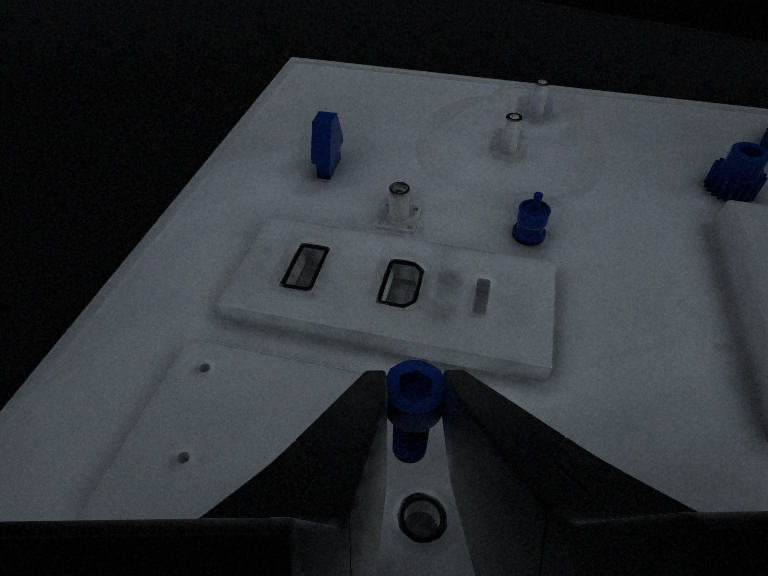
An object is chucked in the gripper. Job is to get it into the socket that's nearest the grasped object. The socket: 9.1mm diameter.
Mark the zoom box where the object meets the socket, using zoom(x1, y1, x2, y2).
zoom(270, 336, 510, 576)
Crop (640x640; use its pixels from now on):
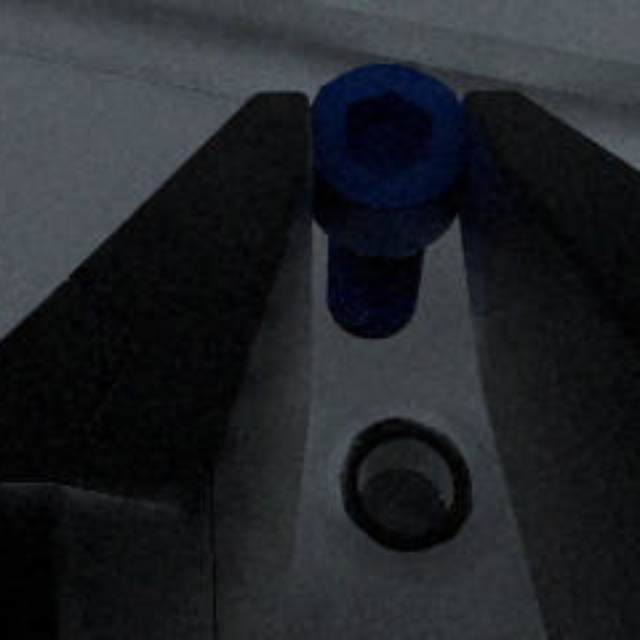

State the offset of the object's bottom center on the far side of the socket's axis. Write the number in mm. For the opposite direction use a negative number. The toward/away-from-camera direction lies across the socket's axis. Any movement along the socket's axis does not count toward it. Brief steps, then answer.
Bottom at (371, 298), socket at (405, 483)
Gap along the axis ≈ 24.1 mm
Pushed straight in, it lands at (363, 409)
Its miss has a component of 67.4 px to the far side
Scale that way ≈ 10.19 px/mm
Offset = 67.4 / 10.19 = 6.6 mm
So: 6.6

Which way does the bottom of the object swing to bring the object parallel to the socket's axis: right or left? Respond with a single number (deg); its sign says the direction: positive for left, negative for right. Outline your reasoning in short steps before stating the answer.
Bottom at (371, 298)
20 mm back along its center line: (382, 185)
If it were straight, that would be at (380, 178)
The difference has a component of 2.7 px right
At about 12.98 px/mm, that's 2.7 / 12.98 = 0.2 mm
Its upper end leans asin(0.2 / 20) = 1° that way, so its bottom points left
So: -1

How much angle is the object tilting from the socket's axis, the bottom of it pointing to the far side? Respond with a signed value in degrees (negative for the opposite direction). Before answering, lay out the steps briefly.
Bottom at (371, 298)
20 mm back along its center line: (382, 185)
If it were straight, that would be at (380, 178)
The difference has a component of 6.2 px to the near side
At about 11.36 px/mm, that's 6.2 / 11.36 = 0.5 mm
Its upper end leans asin(0.5 / 20) = 1° that way, so its bottom points to the far side
So: 1
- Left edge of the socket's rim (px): (357, 476)
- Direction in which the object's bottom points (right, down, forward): [-0.01, 0.66, 0.75]
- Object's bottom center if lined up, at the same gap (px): (420, 378)
